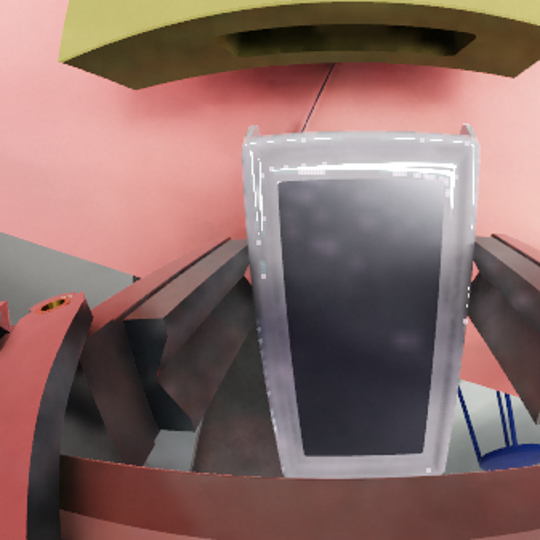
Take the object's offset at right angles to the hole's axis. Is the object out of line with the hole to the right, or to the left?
right
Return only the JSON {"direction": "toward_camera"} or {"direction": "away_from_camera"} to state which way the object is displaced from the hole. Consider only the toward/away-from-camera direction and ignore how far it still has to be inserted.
{"direction": "away_from_camera"}
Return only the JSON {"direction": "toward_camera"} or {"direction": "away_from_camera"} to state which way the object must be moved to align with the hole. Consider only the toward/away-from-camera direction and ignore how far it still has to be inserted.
{"direction": "toward_camera"}
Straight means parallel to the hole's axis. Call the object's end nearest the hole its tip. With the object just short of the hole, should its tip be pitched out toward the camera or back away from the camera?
Back away from the camera
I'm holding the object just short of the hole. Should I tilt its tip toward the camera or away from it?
Away from the camera.
